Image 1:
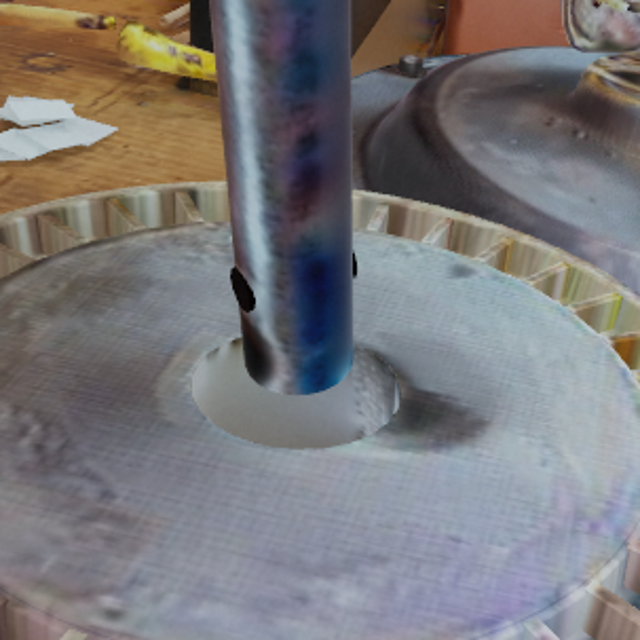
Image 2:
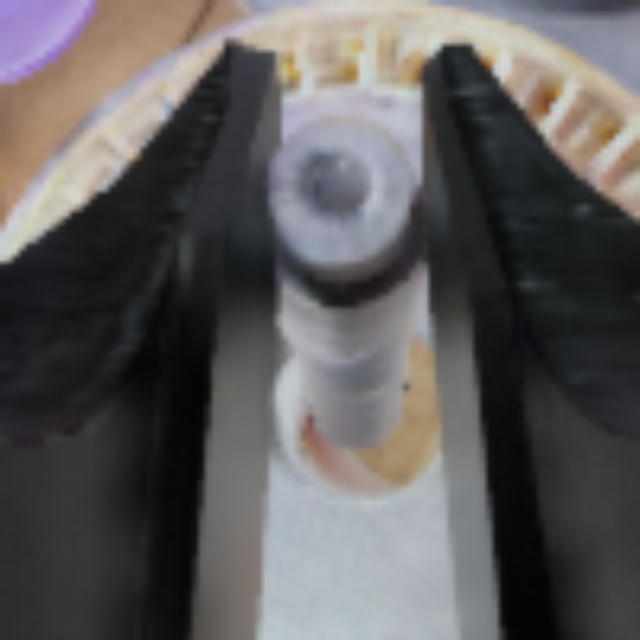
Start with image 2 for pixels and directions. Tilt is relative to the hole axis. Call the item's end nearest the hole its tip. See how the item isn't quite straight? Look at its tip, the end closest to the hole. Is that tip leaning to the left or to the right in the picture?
Left

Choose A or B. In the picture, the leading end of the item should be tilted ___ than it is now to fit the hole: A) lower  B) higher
B
